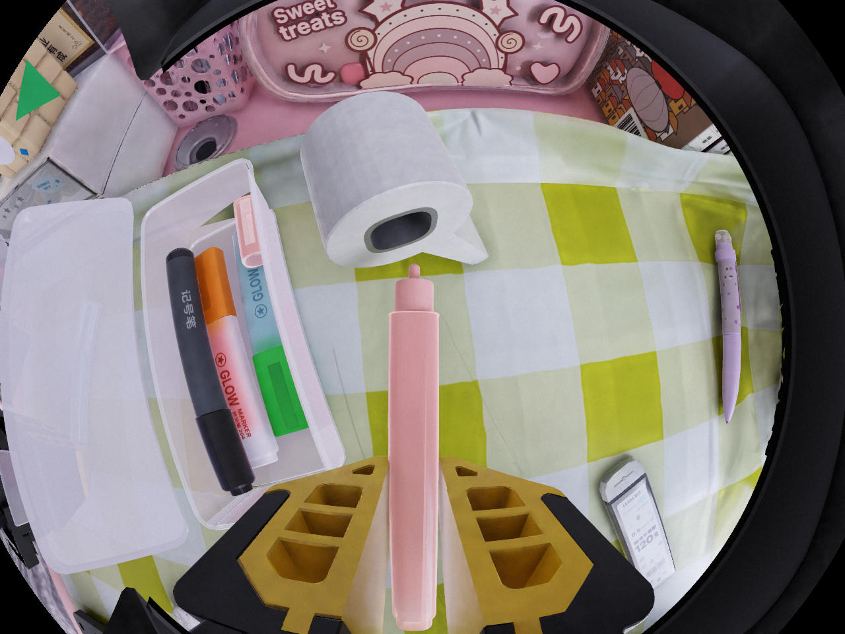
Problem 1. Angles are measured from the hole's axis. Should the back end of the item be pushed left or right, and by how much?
Right, 20.4°
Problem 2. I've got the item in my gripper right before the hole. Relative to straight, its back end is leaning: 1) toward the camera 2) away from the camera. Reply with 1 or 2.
1
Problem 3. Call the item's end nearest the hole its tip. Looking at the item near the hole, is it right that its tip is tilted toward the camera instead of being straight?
No
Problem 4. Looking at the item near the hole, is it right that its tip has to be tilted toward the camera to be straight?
Yes
